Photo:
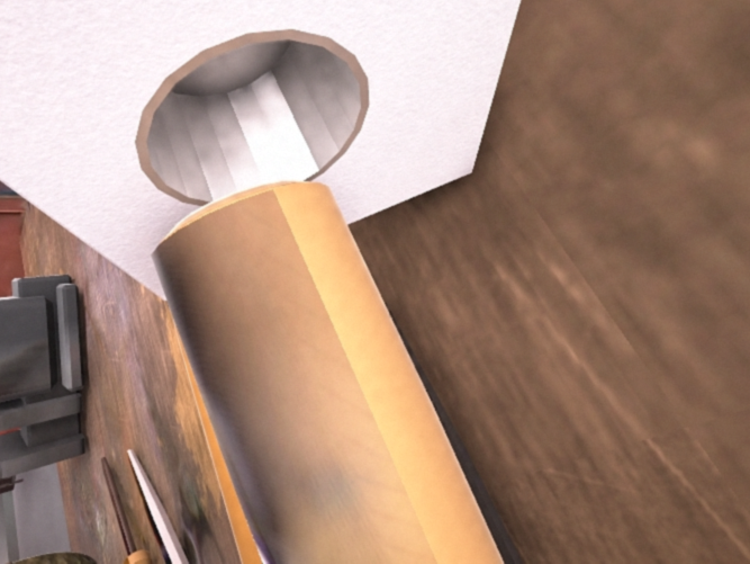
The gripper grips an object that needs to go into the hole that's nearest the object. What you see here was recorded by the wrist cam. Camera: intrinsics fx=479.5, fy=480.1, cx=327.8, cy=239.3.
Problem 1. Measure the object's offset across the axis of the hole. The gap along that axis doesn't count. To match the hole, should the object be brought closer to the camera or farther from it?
Closer
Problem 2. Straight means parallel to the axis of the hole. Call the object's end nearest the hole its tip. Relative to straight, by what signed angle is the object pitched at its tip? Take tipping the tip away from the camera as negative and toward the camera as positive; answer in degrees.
+18°
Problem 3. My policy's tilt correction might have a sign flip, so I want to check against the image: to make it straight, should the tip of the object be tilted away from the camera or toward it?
The tip should be tilted away from the camera.
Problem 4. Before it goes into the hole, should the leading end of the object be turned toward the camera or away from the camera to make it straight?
away
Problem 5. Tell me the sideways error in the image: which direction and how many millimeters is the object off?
Left, 9 mm
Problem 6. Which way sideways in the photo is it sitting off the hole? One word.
left
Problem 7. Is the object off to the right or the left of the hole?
It's off to the left.
